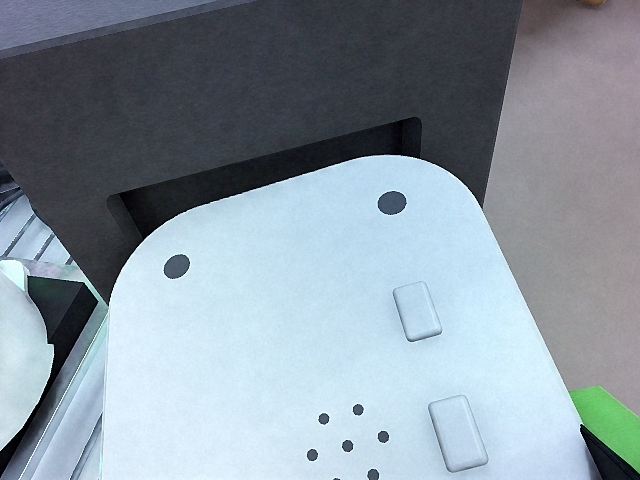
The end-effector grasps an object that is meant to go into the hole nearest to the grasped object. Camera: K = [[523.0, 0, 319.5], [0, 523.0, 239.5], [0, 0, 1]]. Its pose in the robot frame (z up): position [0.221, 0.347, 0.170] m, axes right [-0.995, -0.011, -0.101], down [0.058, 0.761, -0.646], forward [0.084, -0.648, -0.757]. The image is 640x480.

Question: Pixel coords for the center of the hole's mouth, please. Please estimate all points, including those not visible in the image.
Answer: (283, 226)

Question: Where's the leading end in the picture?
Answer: (299, 236)

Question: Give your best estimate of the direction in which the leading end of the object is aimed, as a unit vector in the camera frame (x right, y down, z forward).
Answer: [-0.19, -0.80, 0.57]

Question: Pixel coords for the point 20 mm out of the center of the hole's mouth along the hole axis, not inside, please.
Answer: (303, 287)

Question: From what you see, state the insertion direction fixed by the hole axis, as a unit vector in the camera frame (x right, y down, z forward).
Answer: [-0.27, -0.72, 0.65]

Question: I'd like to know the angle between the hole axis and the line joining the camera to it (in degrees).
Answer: 47 degrees

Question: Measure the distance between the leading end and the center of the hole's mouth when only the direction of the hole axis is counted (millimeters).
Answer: 4.8 mm

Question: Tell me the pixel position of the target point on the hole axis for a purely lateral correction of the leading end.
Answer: (287, 239)

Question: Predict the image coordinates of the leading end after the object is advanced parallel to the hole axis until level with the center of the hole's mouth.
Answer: (295, 222)

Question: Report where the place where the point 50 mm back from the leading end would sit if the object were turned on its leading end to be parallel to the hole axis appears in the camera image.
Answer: (364, 429)

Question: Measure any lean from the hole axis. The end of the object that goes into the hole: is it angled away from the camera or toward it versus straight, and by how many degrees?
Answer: Toward the camera, 5°

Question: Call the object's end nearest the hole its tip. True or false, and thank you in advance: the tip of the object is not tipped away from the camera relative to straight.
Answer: True

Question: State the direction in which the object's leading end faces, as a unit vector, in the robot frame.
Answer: [0.19, -0.98, 0.10]

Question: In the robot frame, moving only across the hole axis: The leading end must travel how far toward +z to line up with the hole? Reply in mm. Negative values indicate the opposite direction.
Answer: -0.1

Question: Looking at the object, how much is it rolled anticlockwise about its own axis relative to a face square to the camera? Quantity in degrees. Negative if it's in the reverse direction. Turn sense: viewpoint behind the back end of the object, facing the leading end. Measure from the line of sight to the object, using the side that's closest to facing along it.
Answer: 8

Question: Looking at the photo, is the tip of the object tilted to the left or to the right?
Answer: To the right.

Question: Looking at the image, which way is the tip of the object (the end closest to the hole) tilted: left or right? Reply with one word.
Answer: right

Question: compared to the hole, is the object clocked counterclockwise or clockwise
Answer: counterclockwise

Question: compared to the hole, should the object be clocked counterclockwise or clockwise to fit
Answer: clockwise

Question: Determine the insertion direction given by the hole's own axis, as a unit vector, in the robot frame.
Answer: [0.28, -0.96, 0.00]
